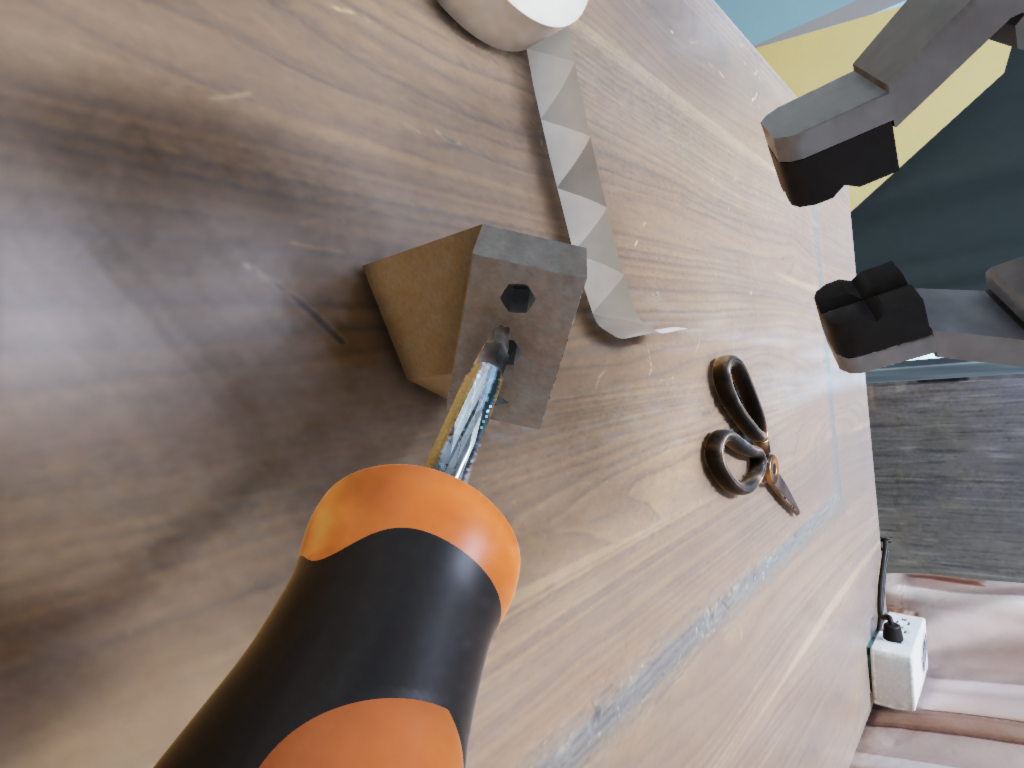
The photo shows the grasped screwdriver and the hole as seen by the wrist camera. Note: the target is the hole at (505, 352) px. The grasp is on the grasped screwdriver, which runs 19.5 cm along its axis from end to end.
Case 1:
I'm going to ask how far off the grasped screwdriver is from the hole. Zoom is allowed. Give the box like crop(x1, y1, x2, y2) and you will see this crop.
crop(420, 220, 610, 410)
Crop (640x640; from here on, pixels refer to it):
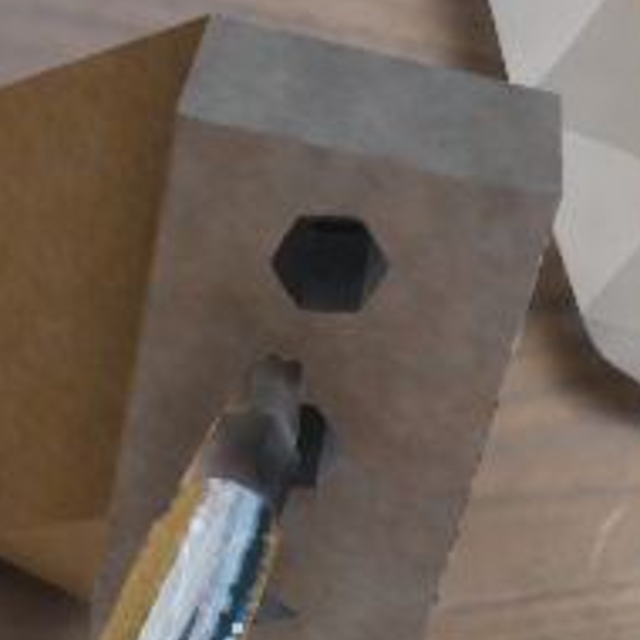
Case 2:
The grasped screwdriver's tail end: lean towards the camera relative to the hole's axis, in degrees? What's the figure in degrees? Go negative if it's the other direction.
+3
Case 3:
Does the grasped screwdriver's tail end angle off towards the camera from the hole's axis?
yes
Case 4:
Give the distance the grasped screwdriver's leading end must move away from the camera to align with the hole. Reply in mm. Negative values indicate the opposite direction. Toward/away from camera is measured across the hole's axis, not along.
+10
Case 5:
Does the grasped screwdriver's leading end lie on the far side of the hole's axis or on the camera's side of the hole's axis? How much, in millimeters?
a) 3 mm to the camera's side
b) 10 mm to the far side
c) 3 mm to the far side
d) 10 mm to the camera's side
d
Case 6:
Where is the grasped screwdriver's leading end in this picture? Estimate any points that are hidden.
[283, 366]
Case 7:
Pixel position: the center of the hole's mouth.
[287, 445]
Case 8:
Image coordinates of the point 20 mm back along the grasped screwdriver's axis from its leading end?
[232, 497]
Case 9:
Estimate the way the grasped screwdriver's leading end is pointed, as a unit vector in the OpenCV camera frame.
[0.17, -0.53, 0.83]
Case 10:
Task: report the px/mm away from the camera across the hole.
10.0
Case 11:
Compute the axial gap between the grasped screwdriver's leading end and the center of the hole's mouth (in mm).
4
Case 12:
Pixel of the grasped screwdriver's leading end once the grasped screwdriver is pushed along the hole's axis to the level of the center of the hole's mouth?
[289, 339]
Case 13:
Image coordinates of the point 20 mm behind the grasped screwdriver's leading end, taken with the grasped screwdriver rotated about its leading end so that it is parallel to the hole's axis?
[253, 516]
